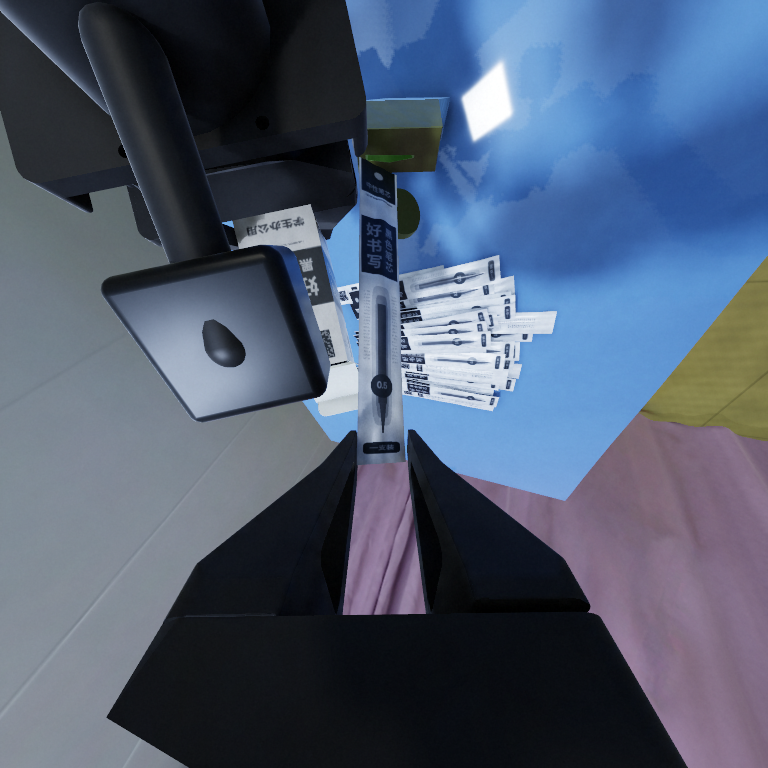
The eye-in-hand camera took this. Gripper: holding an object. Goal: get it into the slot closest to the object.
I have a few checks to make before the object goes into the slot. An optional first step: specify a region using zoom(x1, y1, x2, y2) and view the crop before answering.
zoom(270, 140, 450, 320)
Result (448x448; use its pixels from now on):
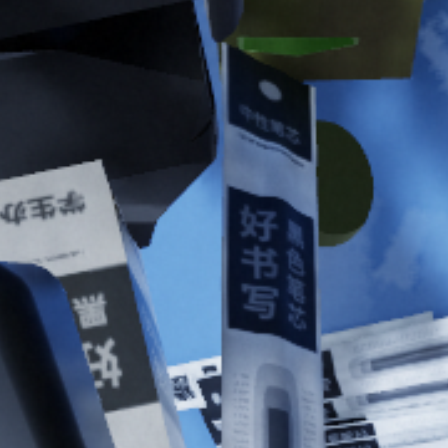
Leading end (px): [270, 66]
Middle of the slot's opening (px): [298, 46]
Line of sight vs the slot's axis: 29.6°
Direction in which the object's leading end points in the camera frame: [-0.01, -0.98, 0.21]
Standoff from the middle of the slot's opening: 6.9 mm
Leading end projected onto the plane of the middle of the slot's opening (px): [269, 47]
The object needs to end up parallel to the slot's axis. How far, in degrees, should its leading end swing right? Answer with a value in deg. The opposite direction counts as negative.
-0.6
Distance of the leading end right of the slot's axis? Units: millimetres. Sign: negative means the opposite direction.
-7.3
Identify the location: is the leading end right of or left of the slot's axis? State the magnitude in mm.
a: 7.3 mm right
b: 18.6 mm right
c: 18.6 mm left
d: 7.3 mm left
d
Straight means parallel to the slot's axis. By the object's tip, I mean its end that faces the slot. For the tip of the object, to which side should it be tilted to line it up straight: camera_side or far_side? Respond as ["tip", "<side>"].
["tip", "far_side"]
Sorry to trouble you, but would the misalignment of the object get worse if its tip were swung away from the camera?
No
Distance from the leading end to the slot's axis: 7.3 mm
